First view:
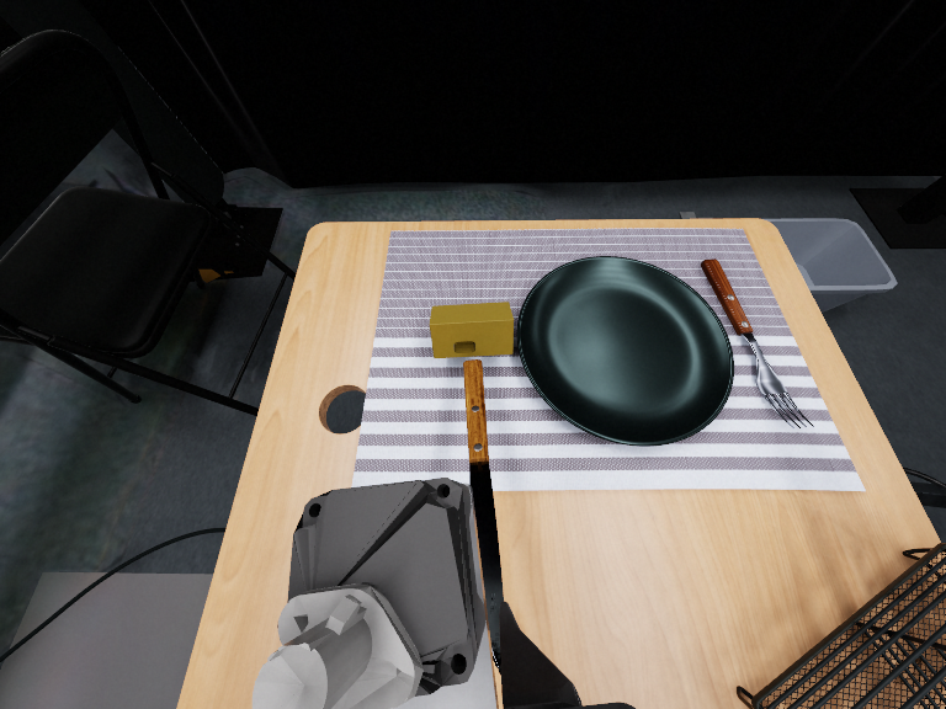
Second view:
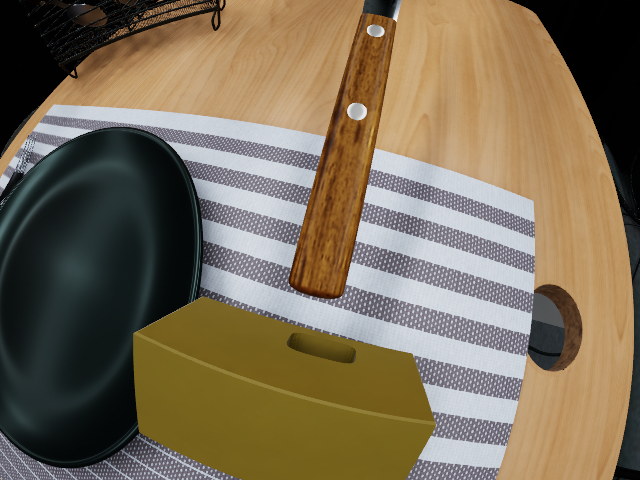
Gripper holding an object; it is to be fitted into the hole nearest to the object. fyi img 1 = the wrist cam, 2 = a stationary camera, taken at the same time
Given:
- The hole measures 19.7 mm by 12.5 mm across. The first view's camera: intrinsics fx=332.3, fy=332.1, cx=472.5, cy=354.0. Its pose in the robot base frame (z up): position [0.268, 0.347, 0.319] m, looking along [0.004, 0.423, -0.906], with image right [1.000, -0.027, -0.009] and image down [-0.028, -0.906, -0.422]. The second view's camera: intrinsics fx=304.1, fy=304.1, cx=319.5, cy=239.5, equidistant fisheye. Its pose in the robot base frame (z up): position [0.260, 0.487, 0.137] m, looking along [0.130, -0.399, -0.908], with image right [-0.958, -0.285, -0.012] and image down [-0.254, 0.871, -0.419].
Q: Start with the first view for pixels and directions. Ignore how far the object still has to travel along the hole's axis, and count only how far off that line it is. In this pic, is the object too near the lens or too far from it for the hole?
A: Too far
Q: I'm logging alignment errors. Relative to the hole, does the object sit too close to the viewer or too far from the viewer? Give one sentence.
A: It sits too far from the viewer.
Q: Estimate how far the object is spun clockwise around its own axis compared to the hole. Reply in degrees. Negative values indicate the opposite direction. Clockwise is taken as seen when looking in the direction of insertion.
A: -3
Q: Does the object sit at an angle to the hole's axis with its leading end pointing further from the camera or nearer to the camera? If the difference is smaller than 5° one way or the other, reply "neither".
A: nearer
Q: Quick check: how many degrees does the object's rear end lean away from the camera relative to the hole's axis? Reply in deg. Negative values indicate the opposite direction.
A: 7
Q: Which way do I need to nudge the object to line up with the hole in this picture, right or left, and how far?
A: Left, 6.5 mm
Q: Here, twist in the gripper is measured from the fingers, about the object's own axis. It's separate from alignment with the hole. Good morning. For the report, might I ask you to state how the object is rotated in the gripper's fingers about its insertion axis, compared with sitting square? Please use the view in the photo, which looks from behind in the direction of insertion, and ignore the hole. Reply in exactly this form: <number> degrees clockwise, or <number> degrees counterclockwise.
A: 5 degrees clockwise
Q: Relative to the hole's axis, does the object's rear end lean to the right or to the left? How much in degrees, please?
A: right, 1°
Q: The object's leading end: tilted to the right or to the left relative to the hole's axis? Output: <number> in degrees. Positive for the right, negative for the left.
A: -1
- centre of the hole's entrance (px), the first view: (464, 347)
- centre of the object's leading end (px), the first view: (472, 362)
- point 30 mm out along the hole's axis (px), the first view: (465, 367)
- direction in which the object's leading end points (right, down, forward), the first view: [-0.05, -0.66, 0.75]
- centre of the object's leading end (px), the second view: (314, 296)
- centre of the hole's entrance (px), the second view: (322, 347)
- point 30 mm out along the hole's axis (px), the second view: (348, 245)
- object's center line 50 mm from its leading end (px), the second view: (351, 137)
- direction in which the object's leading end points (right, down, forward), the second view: [-0.23, 0.97, 0.00]
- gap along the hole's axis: 11.5 mm
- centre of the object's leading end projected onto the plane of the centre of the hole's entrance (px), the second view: (305, 330)
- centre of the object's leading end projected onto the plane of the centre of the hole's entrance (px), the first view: (472, 354)
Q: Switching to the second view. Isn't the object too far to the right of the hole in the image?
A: No
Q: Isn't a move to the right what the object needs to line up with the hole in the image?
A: Yes
